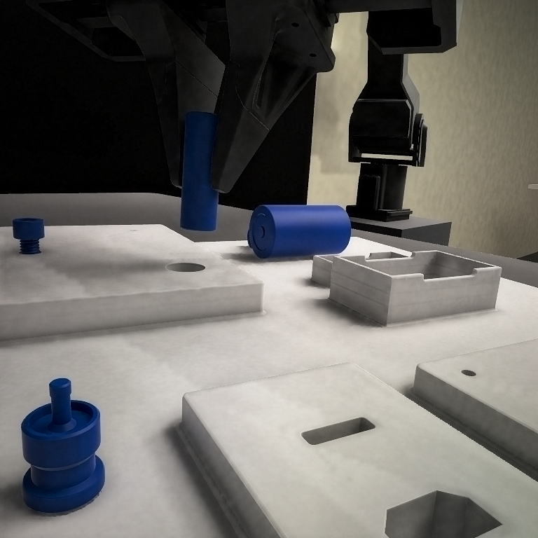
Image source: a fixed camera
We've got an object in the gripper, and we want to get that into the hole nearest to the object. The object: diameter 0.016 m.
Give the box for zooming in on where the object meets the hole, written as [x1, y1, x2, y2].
[60, 60, 310, 310]
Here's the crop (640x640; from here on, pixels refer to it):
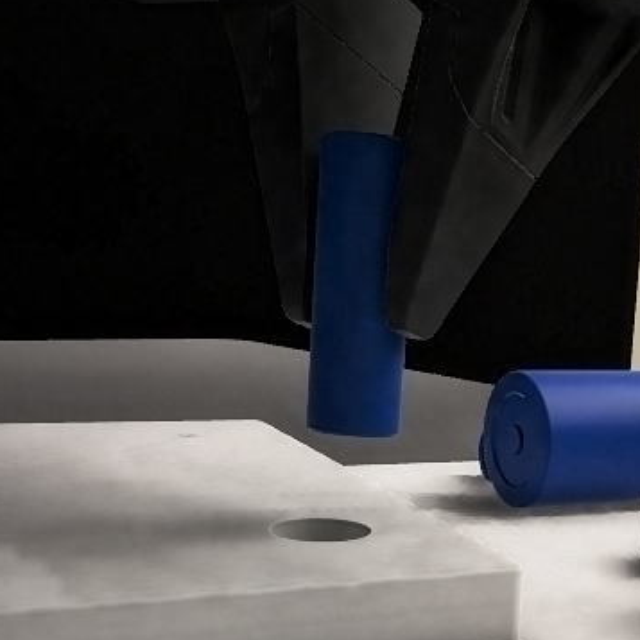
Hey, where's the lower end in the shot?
(352, 432)
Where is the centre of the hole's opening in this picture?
(320, 529)
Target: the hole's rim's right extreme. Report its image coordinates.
(371, 530)
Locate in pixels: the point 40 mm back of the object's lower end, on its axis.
(367, 195)
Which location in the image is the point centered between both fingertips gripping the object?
(367, 331)
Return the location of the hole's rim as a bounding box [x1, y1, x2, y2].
[270, 517, 370, 541]
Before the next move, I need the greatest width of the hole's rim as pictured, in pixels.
100 px
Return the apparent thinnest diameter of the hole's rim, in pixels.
23 px
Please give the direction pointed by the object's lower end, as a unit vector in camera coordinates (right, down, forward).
[-0.08, 0.98, 0.17]
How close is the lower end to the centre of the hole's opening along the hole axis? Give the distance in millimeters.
15.4 mm
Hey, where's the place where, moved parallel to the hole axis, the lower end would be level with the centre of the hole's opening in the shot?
(350, 518)
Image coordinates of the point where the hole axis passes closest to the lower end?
(322, 439)
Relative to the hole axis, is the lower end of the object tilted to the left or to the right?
Left
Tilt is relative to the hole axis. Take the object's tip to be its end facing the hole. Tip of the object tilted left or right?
Left
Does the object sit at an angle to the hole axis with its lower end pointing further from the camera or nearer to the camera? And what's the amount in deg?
Nearer, 4°
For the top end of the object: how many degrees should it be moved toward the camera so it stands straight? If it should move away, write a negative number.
+4°
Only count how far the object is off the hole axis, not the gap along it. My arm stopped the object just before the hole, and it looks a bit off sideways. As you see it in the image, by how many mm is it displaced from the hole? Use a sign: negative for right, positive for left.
-5.1 mm
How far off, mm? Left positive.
-5.1 mm
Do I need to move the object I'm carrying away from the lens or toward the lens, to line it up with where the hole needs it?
I need to move it toward the lens.
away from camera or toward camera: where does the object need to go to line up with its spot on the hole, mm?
toward camera, 8.4 mm
